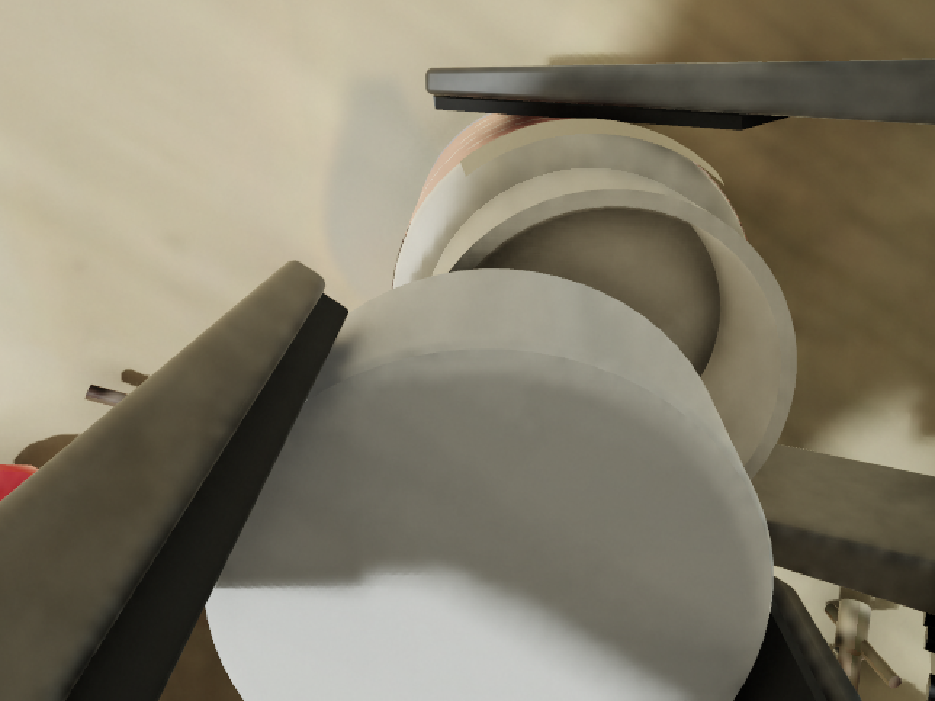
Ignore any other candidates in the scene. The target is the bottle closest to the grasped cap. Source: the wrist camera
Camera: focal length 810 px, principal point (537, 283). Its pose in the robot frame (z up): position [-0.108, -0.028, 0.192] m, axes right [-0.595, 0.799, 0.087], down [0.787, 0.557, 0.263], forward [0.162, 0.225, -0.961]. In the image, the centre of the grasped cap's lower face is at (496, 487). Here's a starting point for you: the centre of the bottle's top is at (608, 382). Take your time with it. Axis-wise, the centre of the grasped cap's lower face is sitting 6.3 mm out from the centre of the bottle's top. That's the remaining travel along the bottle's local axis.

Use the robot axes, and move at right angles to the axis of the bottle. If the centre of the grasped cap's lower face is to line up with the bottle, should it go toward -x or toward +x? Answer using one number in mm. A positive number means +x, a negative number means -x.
-16.0
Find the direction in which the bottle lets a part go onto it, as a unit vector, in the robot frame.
[0.00, 0.00, -1.00]
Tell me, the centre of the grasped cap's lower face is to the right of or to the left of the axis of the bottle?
Left
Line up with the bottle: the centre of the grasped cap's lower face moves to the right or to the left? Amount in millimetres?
Right, 15.5 mm
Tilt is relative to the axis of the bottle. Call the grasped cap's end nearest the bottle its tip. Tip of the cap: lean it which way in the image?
Left
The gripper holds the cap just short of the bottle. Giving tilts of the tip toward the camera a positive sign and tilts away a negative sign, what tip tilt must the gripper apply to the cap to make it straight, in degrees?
-3°
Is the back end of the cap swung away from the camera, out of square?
Yes
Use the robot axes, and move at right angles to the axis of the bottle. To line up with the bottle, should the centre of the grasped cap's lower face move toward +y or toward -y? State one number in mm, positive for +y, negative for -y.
+5.2
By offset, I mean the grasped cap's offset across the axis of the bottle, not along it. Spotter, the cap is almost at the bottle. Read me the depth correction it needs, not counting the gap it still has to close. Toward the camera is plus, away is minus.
+6.6 mm
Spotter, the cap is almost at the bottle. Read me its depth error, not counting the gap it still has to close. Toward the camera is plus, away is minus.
-6.6 mm
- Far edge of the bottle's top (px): (644, 548)
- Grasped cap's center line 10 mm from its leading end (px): (493, 542)
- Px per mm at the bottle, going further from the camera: 7.7
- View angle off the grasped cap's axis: 33°
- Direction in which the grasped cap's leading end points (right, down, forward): [-0.02, -0.32, 0.95]
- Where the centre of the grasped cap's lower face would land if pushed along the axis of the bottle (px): (494, 461)
